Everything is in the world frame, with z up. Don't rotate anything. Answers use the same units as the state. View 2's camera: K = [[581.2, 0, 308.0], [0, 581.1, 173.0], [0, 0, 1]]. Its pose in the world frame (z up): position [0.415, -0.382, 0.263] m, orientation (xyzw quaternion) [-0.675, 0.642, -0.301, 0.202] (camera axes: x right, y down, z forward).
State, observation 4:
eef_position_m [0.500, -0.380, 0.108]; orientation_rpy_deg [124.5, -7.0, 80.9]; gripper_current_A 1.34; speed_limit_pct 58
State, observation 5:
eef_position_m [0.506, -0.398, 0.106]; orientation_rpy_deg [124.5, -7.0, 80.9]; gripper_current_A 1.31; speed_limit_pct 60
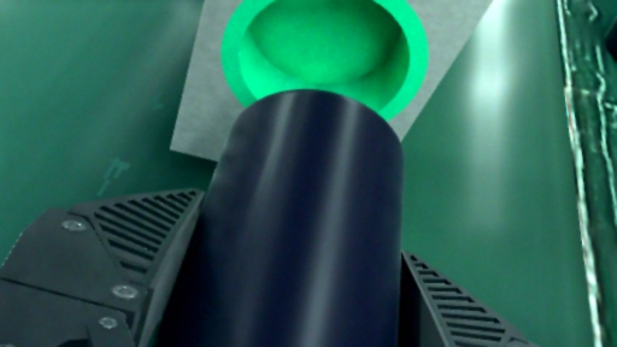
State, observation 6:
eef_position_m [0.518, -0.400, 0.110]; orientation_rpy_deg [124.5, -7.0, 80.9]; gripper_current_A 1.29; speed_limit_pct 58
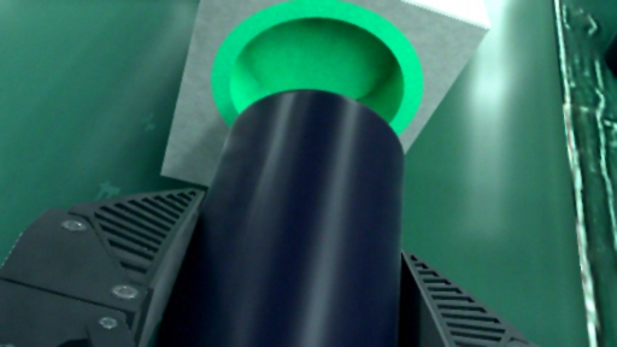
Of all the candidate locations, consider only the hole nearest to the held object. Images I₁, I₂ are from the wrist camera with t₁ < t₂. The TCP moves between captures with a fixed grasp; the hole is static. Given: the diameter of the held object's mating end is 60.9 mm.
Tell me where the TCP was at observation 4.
[0.500, -0.380, 0.108]
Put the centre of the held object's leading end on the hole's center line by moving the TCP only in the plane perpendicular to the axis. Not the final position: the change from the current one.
[0.000, 0.001, 0.005]
